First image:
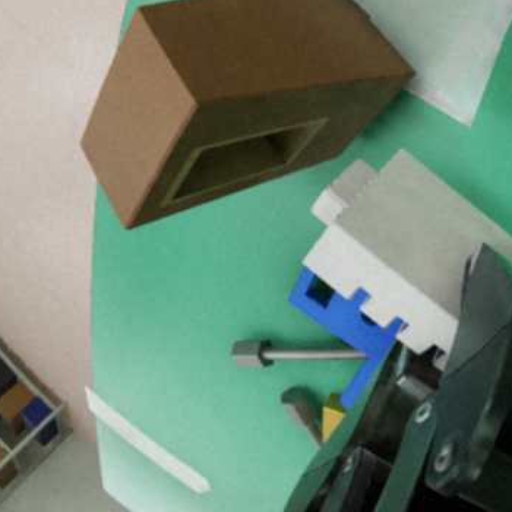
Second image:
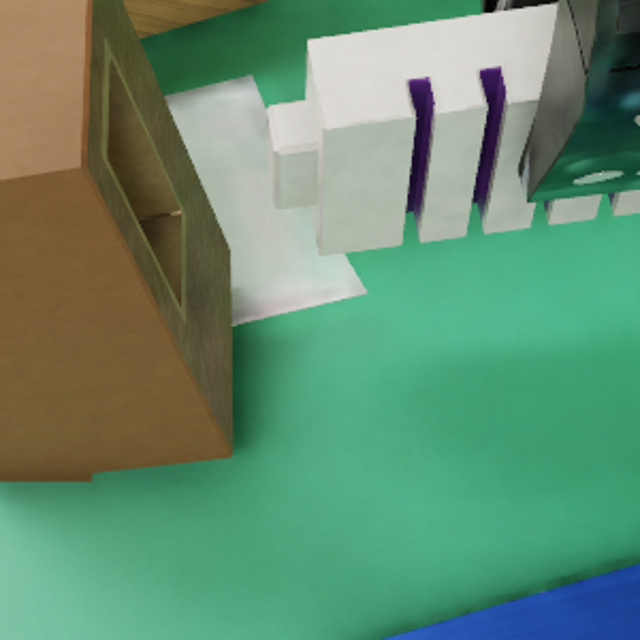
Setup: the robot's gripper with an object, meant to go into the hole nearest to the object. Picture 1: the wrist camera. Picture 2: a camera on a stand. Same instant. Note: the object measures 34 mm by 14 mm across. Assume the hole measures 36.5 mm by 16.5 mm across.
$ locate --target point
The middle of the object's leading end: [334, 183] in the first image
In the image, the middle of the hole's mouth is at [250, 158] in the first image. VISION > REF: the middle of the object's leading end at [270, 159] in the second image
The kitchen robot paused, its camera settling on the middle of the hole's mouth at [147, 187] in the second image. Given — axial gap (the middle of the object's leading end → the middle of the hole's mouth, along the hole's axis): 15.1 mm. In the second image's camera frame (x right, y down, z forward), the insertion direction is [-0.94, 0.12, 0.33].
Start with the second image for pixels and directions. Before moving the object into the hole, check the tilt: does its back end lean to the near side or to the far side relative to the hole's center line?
Far side
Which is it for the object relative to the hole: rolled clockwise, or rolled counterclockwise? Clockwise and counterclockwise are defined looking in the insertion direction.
Counterclockwise
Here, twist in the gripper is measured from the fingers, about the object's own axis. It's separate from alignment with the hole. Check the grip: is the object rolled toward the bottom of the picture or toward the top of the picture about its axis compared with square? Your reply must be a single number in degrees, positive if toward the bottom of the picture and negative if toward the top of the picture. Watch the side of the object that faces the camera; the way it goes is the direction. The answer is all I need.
8.0
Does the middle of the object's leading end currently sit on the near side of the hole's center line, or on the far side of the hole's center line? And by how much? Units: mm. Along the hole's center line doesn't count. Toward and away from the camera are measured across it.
Far side, 11.3 mm
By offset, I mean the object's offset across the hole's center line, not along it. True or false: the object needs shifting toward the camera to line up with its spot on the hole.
True
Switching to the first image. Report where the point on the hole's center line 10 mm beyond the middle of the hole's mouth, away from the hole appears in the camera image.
[277, 195]
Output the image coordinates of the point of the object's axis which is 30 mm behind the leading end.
[445, 272]
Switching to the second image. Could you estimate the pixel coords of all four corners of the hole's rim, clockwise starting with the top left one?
[110, 55], [181, 211], [181, 309], [107, 158]
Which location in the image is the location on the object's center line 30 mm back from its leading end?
[492, 127]
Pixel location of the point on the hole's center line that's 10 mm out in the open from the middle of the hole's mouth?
[220, 175]
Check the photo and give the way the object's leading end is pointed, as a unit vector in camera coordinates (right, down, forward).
[-0.99, 0.13, 0.10]
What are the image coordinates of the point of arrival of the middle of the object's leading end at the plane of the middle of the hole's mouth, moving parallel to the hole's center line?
[164, 176]
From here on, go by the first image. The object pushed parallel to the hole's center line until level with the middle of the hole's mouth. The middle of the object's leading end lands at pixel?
[293, 129]
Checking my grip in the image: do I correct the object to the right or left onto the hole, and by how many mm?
Left, 11.3 mm
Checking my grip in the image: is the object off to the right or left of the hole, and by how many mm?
Right, 11.3 mm
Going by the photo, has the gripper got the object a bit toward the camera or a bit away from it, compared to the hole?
A bit away from the camera, 1.6 mm.
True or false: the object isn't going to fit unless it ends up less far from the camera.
True
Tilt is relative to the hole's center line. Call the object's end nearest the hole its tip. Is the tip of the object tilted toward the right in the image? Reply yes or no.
no
